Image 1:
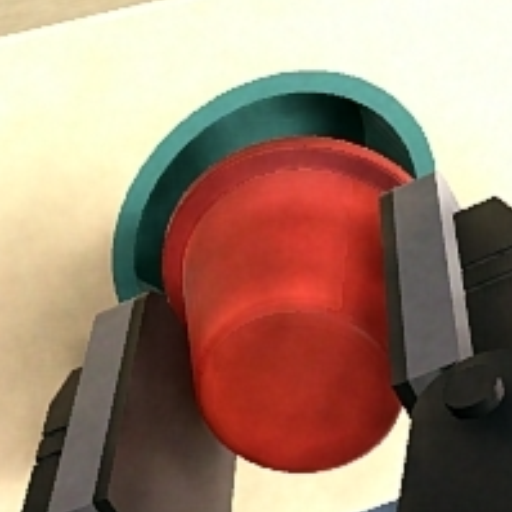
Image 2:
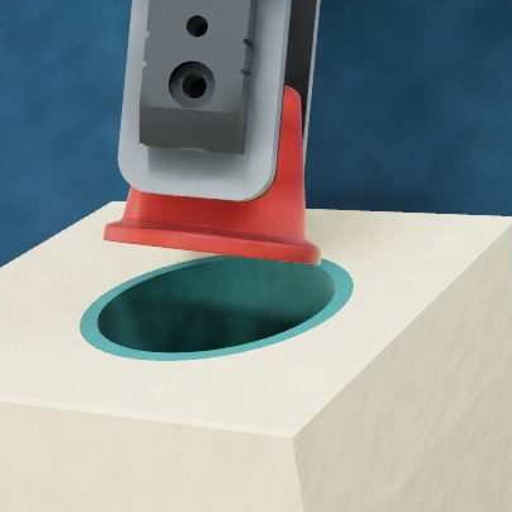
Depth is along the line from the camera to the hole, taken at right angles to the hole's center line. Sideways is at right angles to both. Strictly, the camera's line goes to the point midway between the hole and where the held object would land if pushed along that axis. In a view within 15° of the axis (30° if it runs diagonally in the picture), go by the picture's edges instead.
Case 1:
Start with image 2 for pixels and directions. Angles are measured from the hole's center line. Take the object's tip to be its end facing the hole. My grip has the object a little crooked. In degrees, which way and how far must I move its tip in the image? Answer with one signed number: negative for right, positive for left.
-16.0°
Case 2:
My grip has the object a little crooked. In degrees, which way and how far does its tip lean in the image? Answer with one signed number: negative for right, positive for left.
16.0°
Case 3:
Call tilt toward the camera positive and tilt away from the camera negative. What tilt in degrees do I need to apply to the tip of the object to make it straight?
-19.0°
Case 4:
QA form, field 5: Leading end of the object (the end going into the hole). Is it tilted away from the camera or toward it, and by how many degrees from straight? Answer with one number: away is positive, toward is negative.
-19.0°
